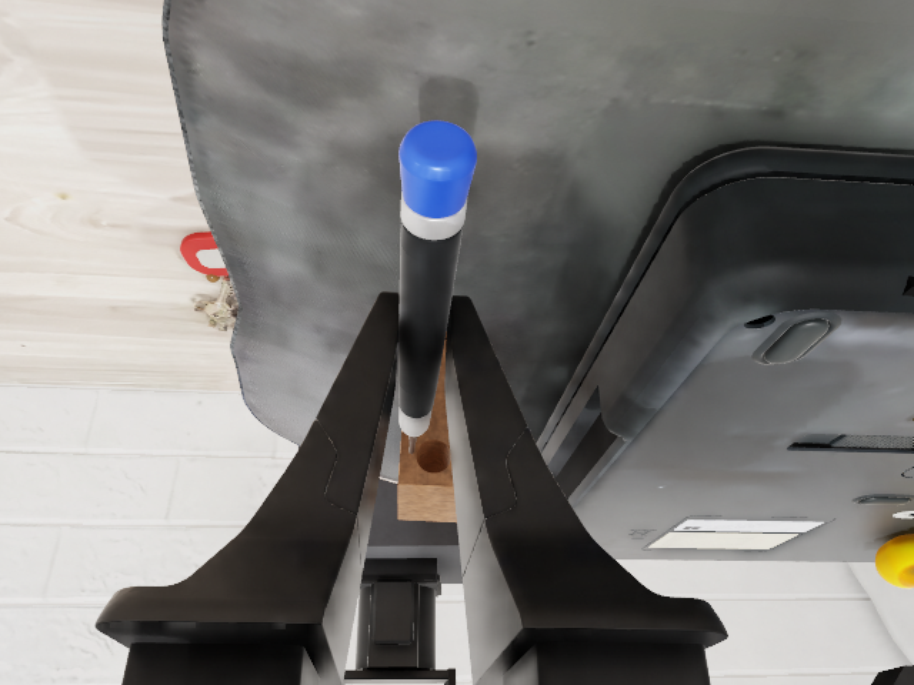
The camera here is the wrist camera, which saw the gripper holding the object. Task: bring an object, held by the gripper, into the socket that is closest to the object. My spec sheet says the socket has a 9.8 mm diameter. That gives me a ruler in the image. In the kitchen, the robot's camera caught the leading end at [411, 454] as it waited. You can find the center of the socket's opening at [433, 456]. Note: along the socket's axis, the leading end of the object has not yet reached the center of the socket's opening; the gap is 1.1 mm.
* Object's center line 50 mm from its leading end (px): [419, 360]
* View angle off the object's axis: 24°
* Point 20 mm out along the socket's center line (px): [437, 429]
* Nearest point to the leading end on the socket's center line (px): [434, 454]
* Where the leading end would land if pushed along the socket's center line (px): [411, 455]

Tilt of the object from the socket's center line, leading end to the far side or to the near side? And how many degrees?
Near side, 5°

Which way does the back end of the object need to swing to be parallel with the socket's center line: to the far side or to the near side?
Near side
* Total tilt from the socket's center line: 5°
